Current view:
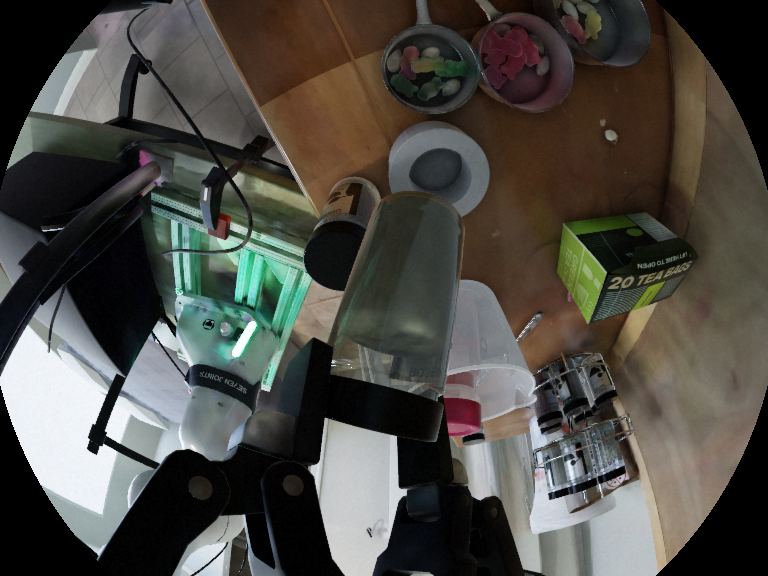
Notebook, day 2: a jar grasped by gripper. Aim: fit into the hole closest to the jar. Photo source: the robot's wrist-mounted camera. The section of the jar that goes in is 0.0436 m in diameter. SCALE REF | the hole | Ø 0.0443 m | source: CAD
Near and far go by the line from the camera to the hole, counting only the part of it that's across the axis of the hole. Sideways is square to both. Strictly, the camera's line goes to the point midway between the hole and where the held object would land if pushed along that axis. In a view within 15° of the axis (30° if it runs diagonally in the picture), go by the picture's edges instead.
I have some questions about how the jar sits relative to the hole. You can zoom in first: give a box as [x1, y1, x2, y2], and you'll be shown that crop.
[240, 80, 660, 500]
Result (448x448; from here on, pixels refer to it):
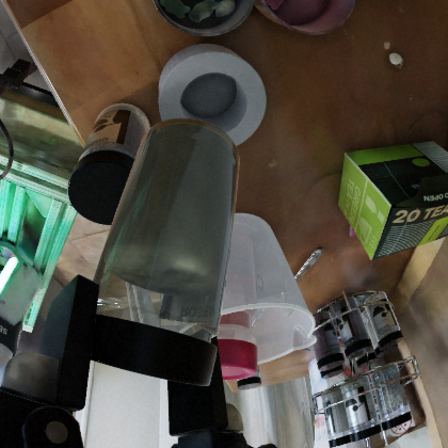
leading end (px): (190, 153)
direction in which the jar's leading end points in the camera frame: [0.23, -0.85, 0.48]
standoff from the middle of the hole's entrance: 68 mm
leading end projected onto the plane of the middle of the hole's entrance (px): (180, 101)
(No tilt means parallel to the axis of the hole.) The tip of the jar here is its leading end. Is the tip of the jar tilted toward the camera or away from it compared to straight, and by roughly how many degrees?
Toward the camera, 12°
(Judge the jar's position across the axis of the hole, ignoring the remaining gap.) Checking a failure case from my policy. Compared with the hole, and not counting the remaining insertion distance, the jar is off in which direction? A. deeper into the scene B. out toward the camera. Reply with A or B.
B
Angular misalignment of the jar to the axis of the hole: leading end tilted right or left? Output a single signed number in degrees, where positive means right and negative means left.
18
